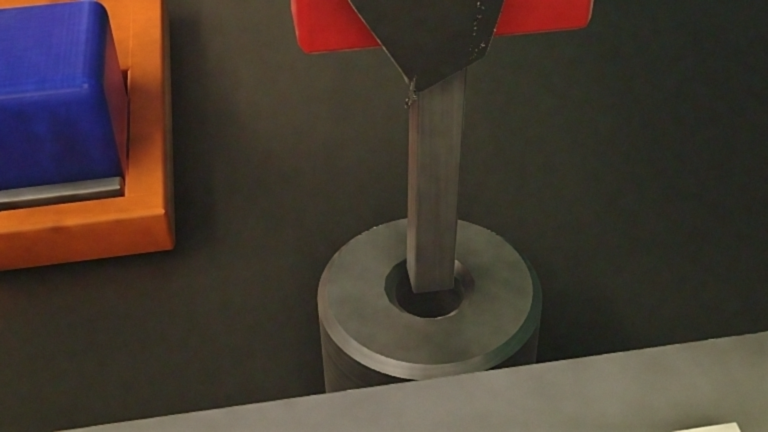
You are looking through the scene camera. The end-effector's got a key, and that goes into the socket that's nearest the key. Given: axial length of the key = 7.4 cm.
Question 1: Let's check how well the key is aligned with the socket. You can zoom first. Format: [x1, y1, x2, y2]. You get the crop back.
[310, 110, 560, 360]
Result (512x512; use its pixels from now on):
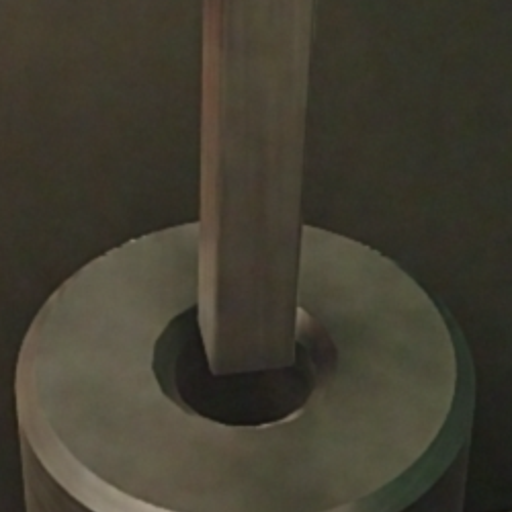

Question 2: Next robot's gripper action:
It's lined up and straight, so slide it straight in.

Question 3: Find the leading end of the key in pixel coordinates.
[245, 344]

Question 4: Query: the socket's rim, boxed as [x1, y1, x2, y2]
[159, 299, 330, 423]

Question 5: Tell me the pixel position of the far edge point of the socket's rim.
[245, 298]

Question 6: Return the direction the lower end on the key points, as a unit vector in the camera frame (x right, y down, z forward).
[0.00, 0.73, 0.68]
